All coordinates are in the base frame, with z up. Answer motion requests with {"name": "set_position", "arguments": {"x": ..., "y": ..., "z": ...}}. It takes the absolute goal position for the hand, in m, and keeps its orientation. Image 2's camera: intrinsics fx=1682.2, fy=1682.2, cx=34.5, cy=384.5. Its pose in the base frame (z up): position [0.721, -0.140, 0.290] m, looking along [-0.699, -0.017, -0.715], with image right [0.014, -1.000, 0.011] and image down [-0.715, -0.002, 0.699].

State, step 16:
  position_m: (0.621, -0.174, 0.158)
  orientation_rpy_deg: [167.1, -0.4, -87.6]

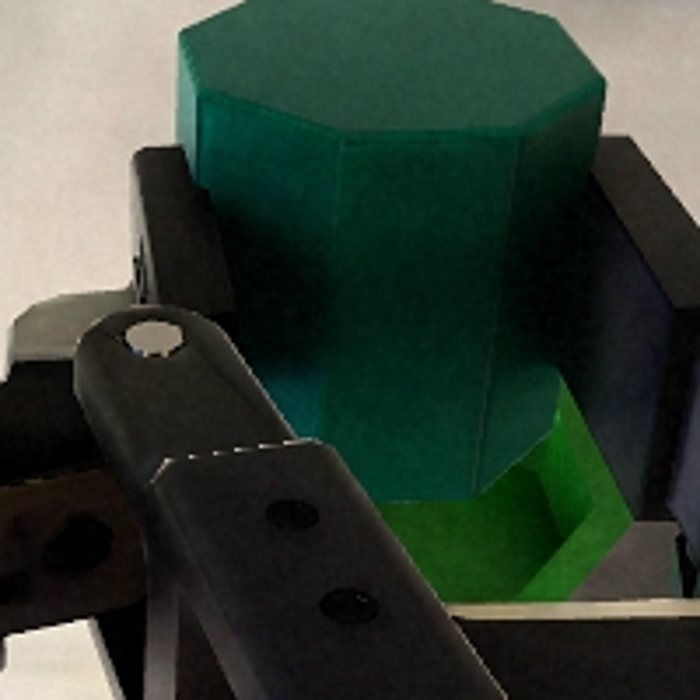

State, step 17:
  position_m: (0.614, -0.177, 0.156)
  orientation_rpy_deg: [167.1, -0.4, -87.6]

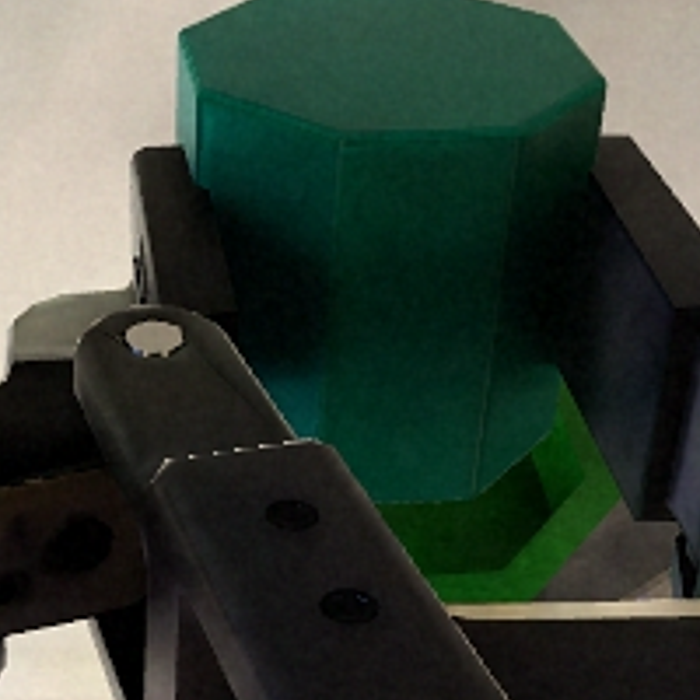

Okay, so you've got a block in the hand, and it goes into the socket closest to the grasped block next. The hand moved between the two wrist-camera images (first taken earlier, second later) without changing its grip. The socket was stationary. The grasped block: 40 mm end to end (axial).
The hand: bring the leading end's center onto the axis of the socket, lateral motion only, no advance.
{"name": "set_position", "arguments": {"x": 0.614, "y": -0.180, "z": 0.157}}

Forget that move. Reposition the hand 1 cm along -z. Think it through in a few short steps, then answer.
Now at (0.614, -0.177, 0.156)
Move by (0.000, 0.000, -0.010)
x: 0.614 + 0.000 = 0.614
y: -0.177 + 0.000 = -0.177
z: 0.156 - 0.010 = 0.146
=> {"name": "set_position", "arguments": {"x": 0.614, "y": -0.177, "z": 0.146}}

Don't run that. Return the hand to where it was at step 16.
{"name": "set_position", "arguments": {"x": 0.621, "y": -0.174, "z": 0.158}}
